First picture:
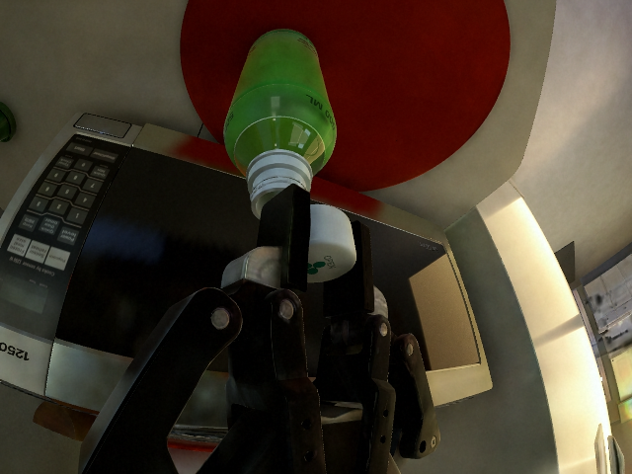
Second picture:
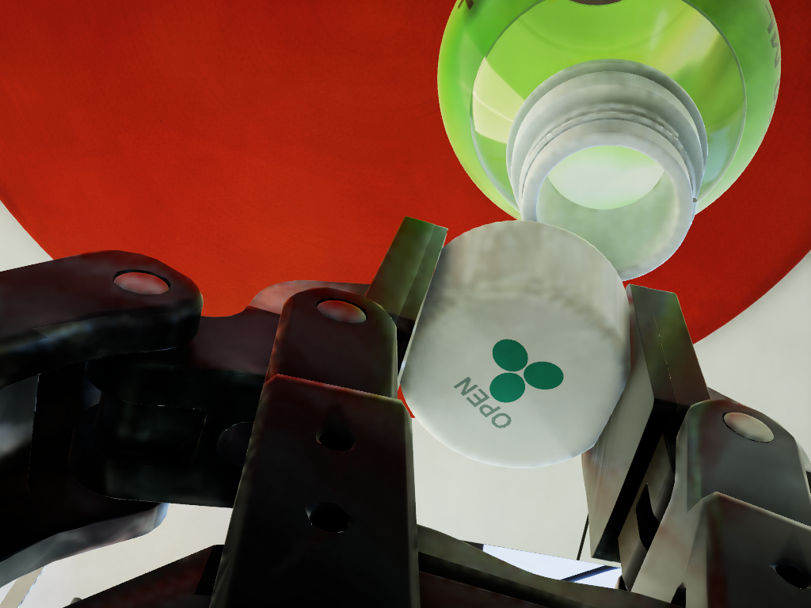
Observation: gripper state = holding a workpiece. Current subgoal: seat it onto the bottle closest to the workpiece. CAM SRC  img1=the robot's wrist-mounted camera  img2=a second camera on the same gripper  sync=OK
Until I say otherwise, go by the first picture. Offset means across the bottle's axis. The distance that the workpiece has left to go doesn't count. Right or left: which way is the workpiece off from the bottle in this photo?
It's off to the right.
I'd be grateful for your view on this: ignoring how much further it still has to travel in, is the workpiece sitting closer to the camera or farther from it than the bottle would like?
closer
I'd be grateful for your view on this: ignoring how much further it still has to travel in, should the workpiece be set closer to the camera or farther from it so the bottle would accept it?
farther
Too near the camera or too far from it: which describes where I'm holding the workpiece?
Too near the camera.
